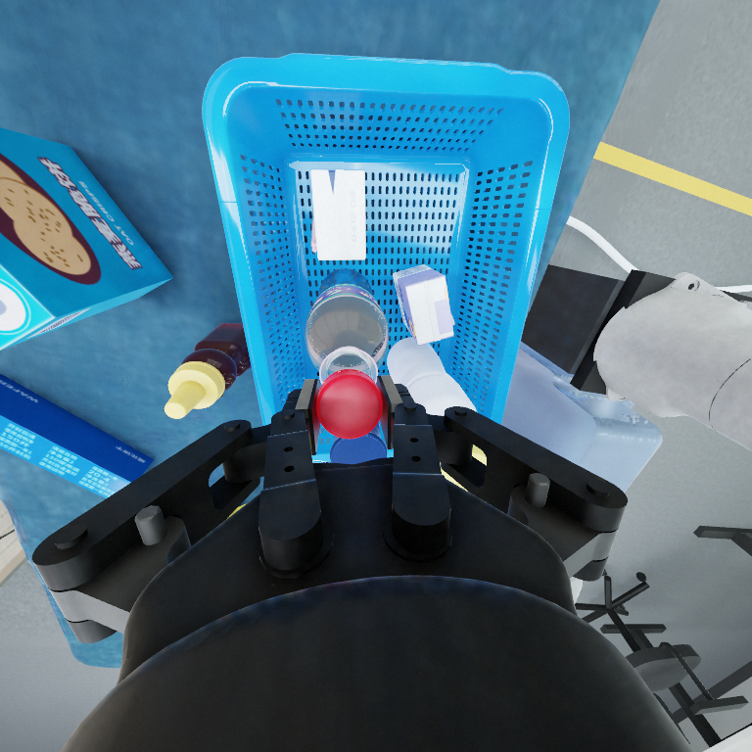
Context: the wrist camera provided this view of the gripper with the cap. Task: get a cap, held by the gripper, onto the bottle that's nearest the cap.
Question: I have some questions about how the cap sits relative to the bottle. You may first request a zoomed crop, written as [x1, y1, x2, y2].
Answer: [290, 340, 390, 440]
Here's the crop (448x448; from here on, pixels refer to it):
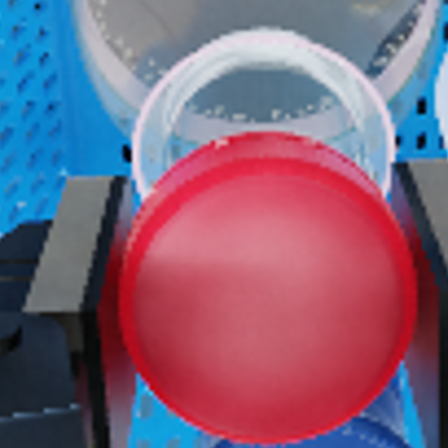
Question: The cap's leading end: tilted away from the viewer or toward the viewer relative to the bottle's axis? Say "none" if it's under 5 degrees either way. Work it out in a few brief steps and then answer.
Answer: If it were straight, the cap would be seen about 31° from end-on
It's seen about 14° from end-on
Its rear end leans 31 - 14 = 17° toward the viewer, so its leading end points away from the viewer
=> away
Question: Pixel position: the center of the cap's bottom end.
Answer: (265, 267)
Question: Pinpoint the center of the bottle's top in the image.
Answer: (267, 223)
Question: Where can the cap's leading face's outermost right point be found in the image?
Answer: (403, 261)
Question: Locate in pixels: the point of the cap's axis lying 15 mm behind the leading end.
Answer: (270, 302)
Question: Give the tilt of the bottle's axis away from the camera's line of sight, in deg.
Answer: 29 degrees
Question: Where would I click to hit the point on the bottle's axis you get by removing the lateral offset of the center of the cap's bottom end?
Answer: (269, 257)
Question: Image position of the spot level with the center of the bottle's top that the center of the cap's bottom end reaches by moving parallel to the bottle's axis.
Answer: (264, 232)
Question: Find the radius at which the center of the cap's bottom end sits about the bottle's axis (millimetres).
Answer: 1.3 mm
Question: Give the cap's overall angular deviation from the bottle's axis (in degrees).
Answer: 18 degrees
